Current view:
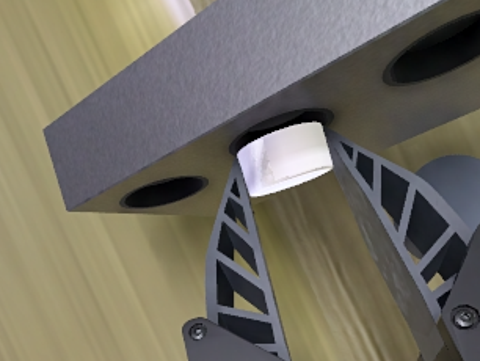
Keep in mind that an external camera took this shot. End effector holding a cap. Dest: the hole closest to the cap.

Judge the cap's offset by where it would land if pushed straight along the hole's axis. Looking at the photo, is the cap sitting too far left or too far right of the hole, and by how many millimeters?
Too far left, 1.1 mm
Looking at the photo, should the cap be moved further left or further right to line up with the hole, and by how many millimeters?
Further right, 1.1 mm
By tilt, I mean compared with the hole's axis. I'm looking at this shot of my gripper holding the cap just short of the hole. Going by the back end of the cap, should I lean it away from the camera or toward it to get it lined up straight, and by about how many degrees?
Toward the camera, 7.3°
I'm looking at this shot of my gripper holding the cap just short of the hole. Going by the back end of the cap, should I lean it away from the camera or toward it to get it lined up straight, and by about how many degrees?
Toward the camera, 7.3°
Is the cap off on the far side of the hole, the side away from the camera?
No
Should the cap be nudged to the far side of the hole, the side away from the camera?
Yes
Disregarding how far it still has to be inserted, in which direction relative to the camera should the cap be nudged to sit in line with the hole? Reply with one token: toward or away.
away
